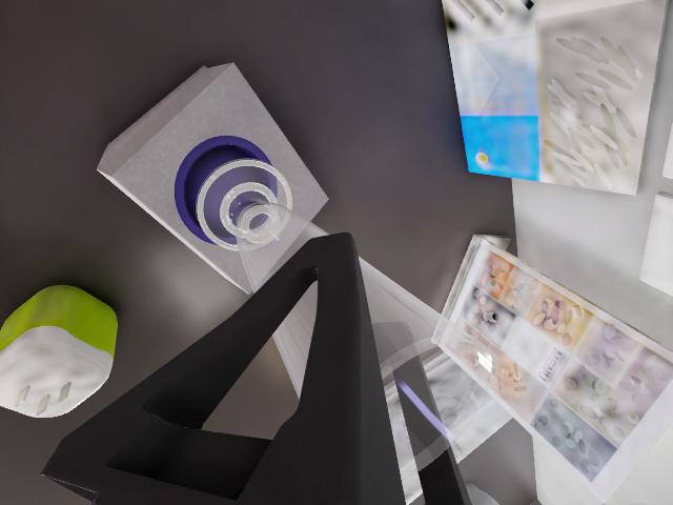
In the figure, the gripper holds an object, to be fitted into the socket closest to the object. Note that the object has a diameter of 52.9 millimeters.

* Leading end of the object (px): (246, 206)
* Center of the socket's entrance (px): (230, 192)
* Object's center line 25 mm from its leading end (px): (260, 223)
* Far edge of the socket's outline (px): (268, 205)
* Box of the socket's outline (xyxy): [183, 144, 270, 237]
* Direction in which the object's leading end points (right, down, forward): [-0.46, -0.44, 0.77]
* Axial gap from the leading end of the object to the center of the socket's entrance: 19.7 mm
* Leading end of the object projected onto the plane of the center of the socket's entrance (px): (230, 200)
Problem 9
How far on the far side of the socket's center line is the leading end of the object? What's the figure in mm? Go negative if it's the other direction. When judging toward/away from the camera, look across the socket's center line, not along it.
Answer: 1.4
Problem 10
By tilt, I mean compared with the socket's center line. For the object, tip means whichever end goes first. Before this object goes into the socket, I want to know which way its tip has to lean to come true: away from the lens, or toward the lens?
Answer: Toward the lens
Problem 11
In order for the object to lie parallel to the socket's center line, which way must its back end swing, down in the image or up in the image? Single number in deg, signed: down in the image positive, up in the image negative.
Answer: -13.3
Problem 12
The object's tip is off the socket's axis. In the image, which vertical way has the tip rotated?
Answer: Up
